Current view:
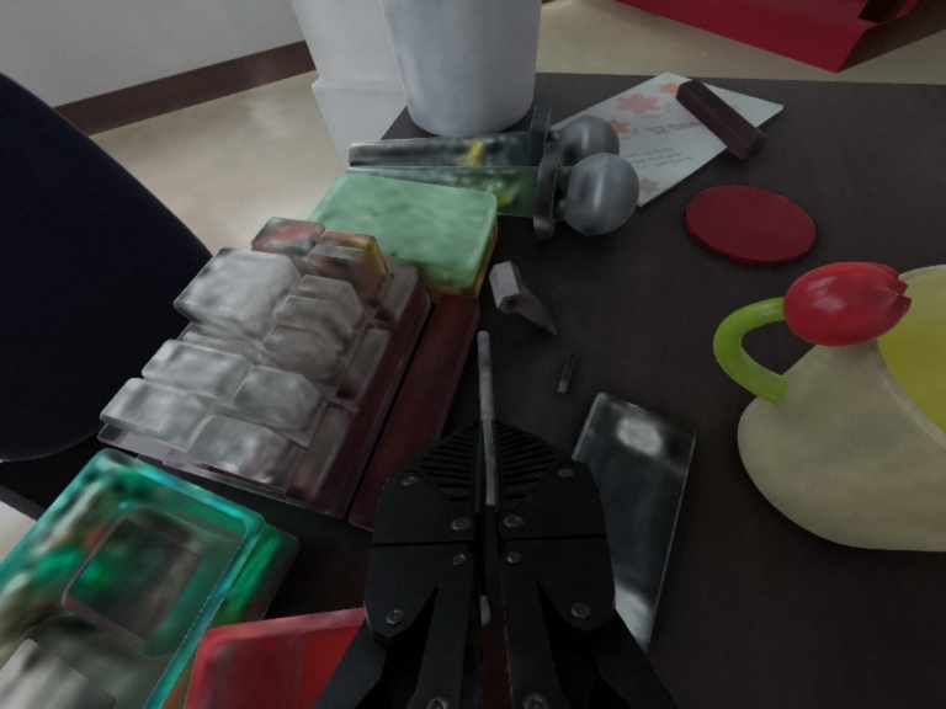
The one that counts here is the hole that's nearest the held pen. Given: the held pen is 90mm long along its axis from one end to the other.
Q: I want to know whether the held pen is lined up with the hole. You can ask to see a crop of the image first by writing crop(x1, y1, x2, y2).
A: crop(420, 260, 550, 390)
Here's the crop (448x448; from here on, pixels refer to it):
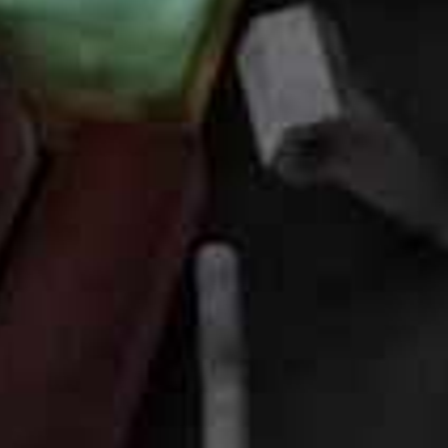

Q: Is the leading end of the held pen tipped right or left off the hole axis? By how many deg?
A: right, 7.2°

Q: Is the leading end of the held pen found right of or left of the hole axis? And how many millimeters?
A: left, 20.3 mm

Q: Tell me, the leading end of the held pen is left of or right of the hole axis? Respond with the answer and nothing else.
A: left

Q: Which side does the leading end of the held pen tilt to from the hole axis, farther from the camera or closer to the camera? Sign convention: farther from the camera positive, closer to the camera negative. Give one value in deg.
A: +2.6

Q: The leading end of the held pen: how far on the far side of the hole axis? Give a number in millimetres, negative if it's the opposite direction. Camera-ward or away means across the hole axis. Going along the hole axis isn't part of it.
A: +3.8

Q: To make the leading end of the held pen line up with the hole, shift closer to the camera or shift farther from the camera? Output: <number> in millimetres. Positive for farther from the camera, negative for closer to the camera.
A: -3.8

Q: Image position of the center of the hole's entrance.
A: (318,152)

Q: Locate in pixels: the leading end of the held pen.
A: (216,254)

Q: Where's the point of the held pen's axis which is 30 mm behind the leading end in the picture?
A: (225,413)

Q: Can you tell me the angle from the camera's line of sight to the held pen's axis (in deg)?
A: 53.6°

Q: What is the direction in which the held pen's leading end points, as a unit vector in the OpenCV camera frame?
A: [-0.03, -0.84, 0.55]

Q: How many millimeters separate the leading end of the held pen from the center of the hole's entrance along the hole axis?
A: 12.1 mm

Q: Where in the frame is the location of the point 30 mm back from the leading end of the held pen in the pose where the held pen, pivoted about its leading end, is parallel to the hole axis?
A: (251,413)

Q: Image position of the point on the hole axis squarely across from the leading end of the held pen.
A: (334,209)

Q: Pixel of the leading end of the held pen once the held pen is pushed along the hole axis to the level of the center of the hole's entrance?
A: (204,196)
